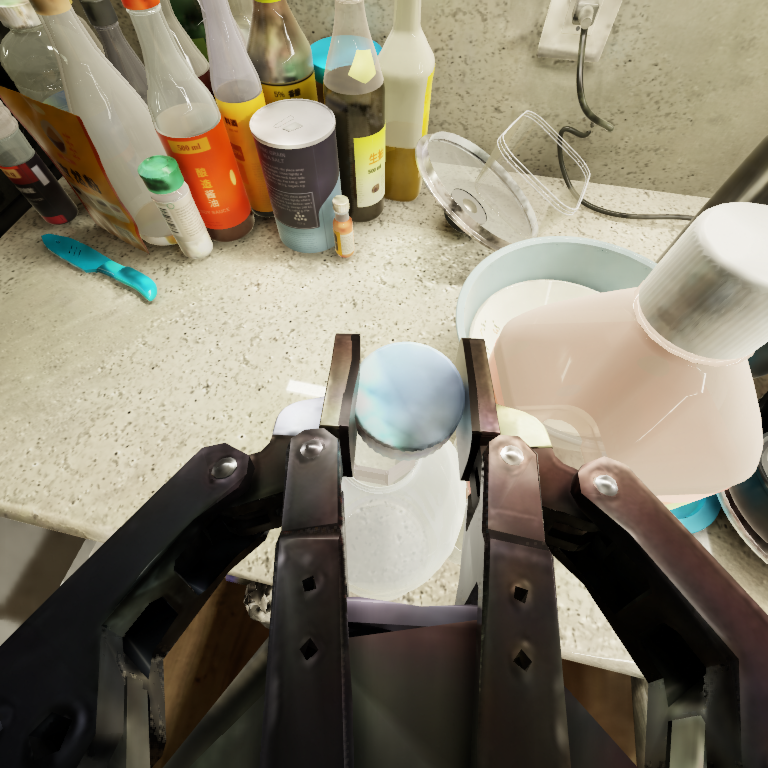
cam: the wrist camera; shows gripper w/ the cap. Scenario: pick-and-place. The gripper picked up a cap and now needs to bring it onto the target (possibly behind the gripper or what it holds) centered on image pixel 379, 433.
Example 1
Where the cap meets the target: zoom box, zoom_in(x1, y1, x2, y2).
zoom_in(280, 290, 510, 520)
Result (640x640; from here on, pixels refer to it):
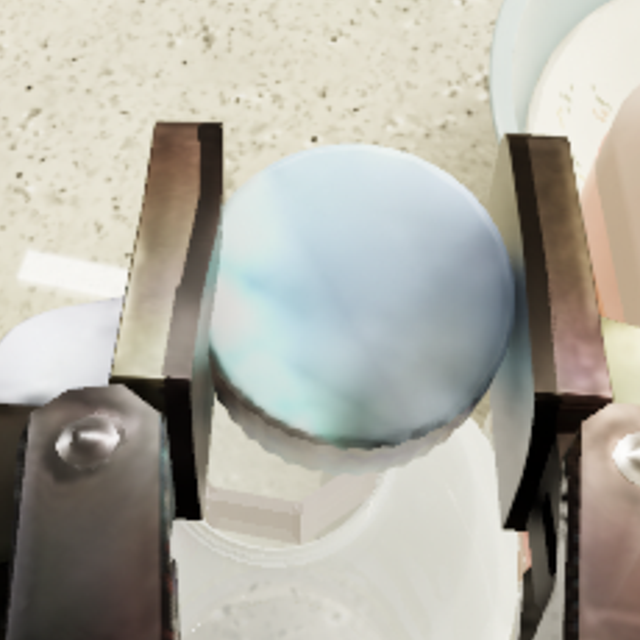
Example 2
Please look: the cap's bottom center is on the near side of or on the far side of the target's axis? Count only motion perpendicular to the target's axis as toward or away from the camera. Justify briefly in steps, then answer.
Bottom at [346, 329], target at [275, 398]
Gap along the axis ≈ 5.4 mm
Pushed straight on, it lands at [344, 349]
Its miss has a component of 52.5 px to the far side
Scale that way ≈ 8.14 px/mm
Offset = 52.5 / 8.14 = 6.4 mm
Final answer: far side
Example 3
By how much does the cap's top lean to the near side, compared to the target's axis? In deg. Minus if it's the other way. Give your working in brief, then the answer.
If it were straight, the cap would be seen about 26° from end-on
It's seen about 17° from end-on
Its top leans 26 - 17 = 9° to the near side, so its bottom points to the far side
Final answer: +9
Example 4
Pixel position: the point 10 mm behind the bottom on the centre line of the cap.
[352, 300]
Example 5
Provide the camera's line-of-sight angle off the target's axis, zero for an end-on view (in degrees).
23
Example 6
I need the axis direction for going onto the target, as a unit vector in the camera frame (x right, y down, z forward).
[-0.01, 0.50, 0.87]
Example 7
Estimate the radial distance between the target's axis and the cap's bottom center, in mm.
9.9
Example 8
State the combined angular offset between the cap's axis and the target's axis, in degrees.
9
